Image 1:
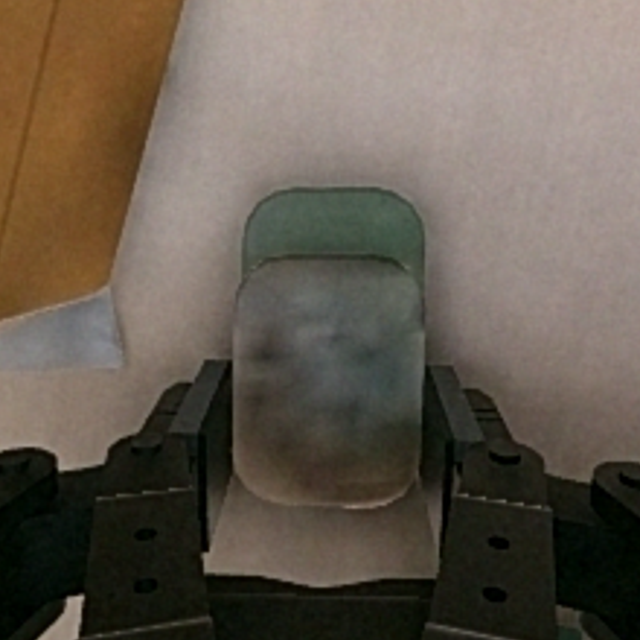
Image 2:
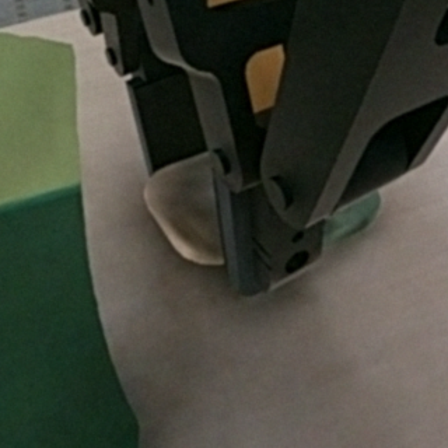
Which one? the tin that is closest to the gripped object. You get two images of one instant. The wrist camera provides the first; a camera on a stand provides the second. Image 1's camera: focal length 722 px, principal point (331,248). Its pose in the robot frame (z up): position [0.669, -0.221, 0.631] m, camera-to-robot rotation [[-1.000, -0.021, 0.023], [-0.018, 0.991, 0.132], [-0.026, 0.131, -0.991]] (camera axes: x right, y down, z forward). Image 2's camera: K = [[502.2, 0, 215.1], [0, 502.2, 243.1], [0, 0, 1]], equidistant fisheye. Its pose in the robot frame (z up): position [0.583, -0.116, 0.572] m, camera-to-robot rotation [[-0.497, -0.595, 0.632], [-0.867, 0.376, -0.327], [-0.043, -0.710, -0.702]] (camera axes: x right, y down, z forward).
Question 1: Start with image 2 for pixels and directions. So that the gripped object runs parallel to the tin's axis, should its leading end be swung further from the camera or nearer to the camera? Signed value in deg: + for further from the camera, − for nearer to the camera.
-1
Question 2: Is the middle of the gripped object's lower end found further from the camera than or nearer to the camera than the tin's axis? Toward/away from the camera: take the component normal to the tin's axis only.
Nearer
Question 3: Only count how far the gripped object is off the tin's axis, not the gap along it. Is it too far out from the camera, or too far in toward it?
Too far in toward the camera, 7.0 mm.
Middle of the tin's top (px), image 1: (331,312)
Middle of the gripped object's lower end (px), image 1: (327,378)
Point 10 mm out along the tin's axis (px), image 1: (330,323)
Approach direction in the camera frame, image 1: [0.03, -0.13, 0.99]
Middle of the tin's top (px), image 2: (286,194)
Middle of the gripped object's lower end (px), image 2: (248,194)
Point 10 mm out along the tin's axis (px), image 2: (287,167)
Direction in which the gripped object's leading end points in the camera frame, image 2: [0.04, 0.70, 0.71]
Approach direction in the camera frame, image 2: [0.04, 0.71, 0.70]
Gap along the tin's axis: 5.4 mm
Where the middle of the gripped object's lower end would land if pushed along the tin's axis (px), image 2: (248,209)
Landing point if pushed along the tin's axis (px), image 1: (328,370)
